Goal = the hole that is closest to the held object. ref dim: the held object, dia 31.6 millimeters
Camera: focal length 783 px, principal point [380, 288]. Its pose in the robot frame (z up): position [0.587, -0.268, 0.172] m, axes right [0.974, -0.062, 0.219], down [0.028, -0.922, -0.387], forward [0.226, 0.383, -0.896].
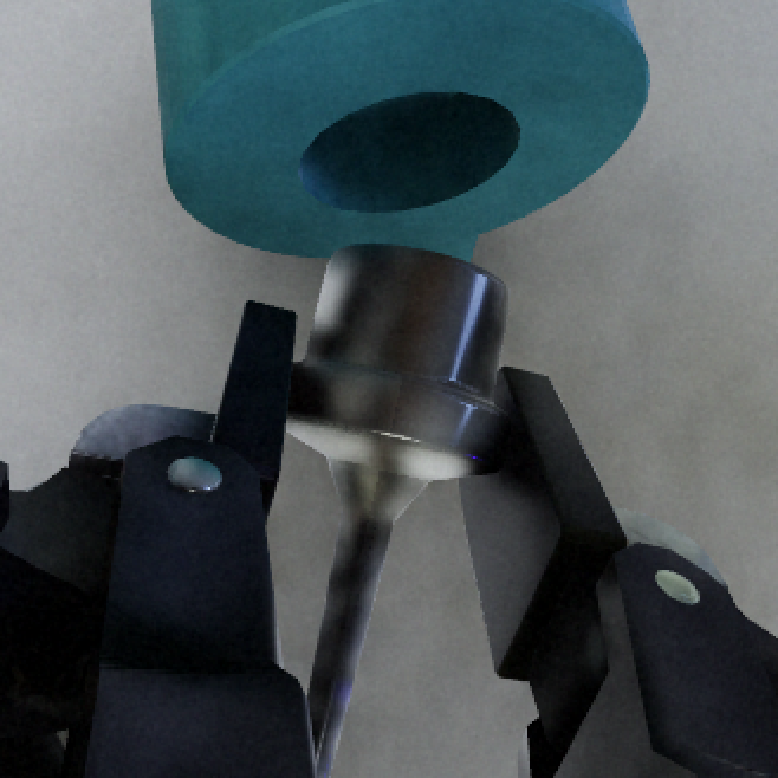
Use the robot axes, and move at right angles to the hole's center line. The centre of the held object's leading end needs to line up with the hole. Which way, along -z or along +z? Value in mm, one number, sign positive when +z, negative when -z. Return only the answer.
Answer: -4
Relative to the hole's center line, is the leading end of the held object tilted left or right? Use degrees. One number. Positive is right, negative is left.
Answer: 23
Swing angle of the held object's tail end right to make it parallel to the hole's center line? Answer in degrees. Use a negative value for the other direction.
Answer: 23
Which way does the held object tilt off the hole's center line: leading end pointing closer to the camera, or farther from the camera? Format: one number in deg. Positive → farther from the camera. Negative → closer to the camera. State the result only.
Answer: -4
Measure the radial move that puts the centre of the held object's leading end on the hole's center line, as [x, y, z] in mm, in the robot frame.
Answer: [3.5, 0.4, -4.3]
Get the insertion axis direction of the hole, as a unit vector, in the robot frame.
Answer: [-0.11, 0.99, 0.00]
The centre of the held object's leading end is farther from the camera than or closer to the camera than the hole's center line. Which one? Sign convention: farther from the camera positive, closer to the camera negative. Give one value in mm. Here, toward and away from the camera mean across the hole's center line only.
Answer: -5
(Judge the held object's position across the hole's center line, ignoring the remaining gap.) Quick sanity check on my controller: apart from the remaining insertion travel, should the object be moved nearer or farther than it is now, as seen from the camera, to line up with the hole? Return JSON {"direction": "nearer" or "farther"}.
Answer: {"direction": "farther"}
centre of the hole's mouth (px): [409, 159]
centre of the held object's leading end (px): [421, 273]
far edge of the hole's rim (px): [419, 208]
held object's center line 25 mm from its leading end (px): [382, 452]
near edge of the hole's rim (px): [397, 96]
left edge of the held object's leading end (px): [331, 257]
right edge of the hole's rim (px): [520, 135]
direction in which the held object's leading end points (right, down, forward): [0.22, -0.95, 0.24]
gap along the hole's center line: 21 mm
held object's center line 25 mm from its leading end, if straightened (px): [457, 451]
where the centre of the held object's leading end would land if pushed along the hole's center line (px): [394, 144]
